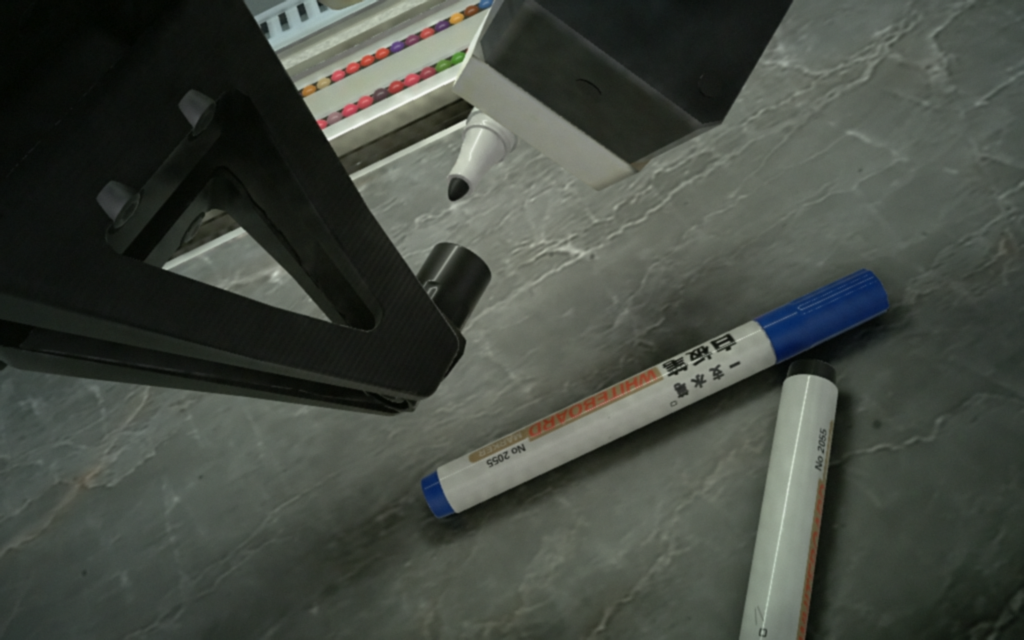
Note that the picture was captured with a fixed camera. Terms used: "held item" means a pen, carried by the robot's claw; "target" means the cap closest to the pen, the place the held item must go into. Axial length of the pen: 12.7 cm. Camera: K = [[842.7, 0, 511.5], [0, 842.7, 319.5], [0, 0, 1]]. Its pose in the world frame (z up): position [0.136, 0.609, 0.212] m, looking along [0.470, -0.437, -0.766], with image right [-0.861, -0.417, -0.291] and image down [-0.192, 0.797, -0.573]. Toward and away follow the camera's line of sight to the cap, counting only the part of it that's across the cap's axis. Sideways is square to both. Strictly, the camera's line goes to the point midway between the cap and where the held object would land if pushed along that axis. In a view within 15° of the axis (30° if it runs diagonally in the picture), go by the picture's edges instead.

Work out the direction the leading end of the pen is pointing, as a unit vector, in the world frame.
[-0.08, 0.99, 0.09]
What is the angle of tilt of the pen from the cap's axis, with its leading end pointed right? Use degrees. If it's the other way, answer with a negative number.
1
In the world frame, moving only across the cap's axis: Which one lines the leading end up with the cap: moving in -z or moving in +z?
-z
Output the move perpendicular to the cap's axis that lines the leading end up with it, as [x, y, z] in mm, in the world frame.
[-10.0, 0.1, -2.7]
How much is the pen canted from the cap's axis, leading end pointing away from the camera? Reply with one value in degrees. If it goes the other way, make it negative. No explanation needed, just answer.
-6
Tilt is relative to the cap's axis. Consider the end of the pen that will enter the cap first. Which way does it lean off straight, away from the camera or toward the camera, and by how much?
Toward the camera, 6°
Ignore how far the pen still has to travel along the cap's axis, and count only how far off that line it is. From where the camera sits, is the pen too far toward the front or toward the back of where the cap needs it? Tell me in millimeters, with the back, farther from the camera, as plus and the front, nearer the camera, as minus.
+4 mm
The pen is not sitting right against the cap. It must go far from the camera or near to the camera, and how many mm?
Near to the camera, by 4 mm.
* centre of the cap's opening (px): (462, 264)
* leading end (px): (451, 199)
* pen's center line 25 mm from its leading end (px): (493, 129)
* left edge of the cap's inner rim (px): (437, 248)
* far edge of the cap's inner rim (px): (454, 275)
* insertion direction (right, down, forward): [-0.42, 0.78, -0.45]
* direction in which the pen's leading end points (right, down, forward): [-0.37, 0.75, -0.54]
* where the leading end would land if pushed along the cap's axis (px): (420, 248)
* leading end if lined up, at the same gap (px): (492, 213)
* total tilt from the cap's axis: 6°
